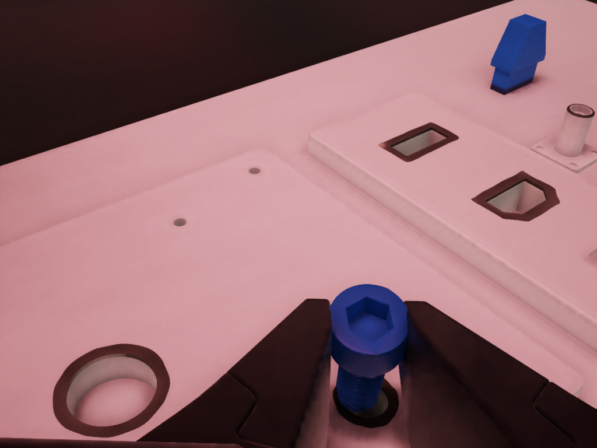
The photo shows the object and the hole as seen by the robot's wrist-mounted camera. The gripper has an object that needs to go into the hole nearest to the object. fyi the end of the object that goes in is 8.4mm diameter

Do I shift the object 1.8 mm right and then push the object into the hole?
Not yet. Swing the object's top 14.1° to the far side, pivoting on its lower end. Then make that move, and slide it straight in.
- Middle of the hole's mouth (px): (365, 398)
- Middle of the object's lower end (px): (357, 391)
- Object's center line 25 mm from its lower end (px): (368, 328)
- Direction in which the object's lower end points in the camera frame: [0.00, 0.61, 0.79]
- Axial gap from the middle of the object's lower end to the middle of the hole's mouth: 2.2 mm
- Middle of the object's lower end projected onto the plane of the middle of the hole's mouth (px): (356, 398)
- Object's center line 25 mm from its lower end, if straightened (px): (370, 298)
